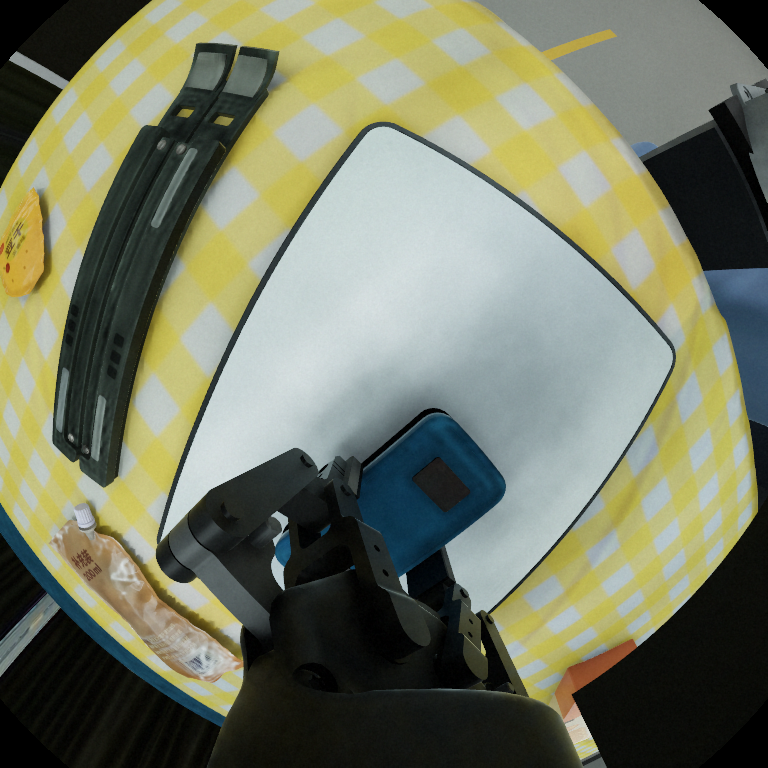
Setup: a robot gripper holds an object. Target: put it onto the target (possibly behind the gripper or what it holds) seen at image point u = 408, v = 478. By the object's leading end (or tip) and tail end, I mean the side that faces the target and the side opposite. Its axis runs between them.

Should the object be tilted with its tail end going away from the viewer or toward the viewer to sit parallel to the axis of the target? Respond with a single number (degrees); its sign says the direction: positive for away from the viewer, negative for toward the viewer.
4
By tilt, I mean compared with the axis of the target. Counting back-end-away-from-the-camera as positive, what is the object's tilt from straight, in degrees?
-4 degrees
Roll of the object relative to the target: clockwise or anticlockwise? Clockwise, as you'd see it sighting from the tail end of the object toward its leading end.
clockwise
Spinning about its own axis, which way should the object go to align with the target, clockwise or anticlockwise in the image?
It should go anticlockwise.
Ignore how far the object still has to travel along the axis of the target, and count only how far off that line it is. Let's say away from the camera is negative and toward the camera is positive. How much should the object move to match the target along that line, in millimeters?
+14 mm
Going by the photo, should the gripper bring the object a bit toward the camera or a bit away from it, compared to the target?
A bit toward the camera, 14 mm.
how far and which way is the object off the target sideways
13 mm left
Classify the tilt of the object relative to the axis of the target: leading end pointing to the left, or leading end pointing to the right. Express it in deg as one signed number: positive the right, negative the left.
-1
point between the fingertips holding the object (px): (385, 515)
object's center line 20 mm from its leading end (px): (386, 526)
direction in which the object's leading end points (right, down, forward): [-0.02, -0.13, 0.99]
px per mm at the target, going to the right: 1.9
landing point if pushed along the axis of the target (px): (385, 502)
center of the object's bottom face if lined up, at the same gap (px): (409, 482)
